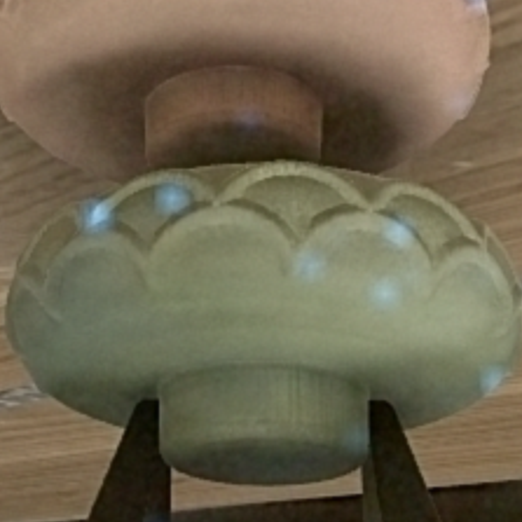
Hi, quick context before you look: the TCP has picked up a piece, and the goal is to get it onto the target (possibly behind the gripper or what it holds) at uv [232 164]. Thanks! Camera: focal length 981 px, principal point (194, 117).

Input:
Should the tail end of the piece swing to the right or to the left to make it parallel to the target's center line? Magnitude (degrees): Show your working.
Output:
Leading end at (261, 267)
20 mm back along its center line: (263, 412)
If it were straight, that would be at (263, 415)
The difference has a component of 0.2 px to the left
At about 7.89 px/mm, that's 0.2 / 7.89 = 0.0 mm
Its tail end leans asin(0.0 / 20) = 0° that way
Final answer: 0°

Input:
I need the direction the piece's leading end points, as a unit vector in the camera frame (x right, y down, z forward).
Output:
[0.03, -0.84, 0.55]

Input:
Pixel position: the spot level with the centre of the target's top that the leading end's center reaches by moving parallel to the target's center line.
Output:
(259, 162)
